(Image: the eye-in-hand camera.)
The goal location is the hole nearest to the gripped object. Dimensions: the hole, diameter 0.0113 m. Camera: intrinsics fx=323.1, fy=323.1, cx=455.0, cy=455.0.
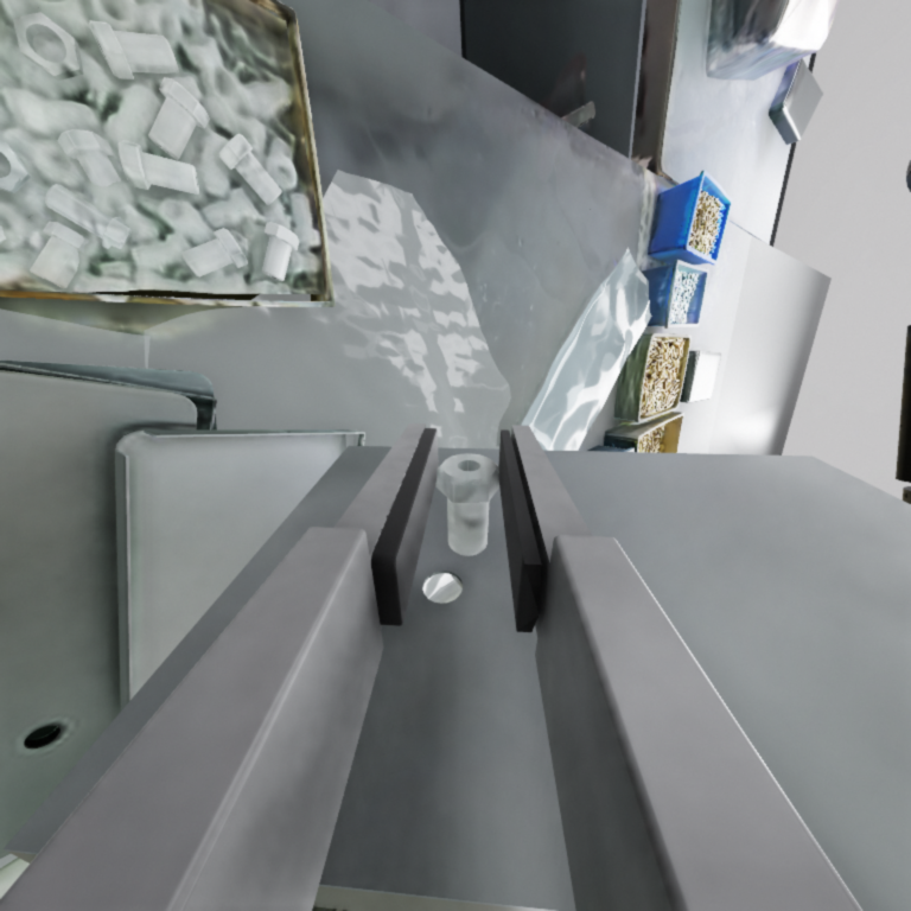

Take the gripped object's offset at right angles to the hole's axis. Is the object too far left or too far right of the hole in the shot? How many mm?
Right, 7.2 mm
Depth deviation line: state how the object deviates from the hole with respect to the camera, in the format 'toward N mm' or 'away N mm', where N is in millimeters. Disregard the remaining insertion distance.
away 4.9 mm
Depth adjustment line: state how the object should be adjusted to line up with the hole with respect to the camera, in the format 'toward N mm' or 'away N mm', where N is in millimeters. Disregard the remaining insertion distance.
toward 4.9 mm
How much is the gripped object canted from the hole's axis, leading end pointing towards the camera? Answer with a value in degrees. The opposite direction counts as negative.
0.1
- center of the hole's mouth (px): (442, 586)
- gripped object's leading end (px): (467, 543)
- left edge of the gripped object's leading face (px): (448, 543)
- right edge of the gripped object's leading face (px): (487, 543)
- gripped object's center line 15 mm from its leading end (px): (468, 499)
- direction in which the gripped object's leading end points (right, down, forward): [0.00, 0.89, 0.45]
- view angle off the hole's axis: 41.2°
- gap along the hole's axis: 11.4 mm
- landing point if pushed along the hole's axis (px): (467, 572)
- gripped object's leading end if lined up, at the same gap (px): (441, 556)
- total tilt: 0.3°
